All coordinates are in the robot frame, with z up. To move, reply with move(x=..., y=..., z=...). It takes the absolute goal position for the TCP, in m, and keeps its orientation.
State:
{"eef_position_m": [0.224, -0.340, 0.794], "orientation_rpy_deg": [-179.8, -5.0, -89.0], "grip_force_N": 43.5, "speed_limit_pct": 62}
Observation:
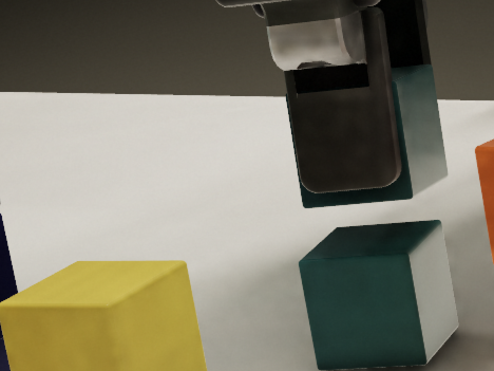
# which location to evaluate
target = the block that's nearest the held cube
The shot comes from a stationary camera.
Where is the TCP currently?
[0.224, -0.340, 0.794]
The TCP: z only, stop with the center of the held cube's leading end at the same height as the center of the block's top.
move(x=0.224, y=-0.340, z=0.784)
